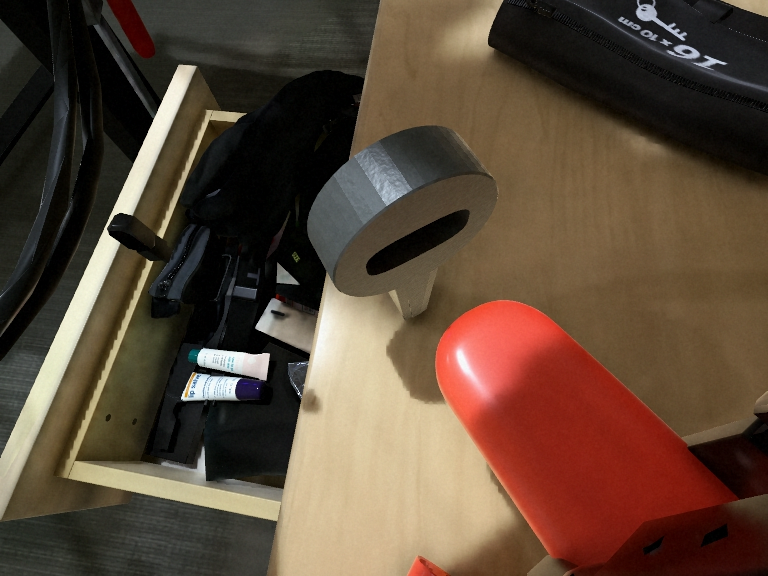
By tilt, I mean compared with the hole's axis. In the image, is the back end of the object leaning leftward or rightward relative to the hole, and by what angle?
Rightward, 7°
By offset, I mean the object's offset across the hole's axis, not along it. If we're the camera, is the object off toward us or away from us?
away from us
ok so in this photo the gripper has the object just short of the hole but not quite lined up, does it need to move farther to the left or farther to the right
farther to the right
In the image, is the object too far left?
Yes
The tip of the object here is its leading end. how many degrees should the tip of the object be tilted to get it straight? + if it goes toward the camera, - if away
+5°
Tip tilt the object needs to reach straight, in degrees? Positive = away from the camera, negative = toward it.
-5°
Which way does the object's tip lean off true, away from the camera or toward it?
Away
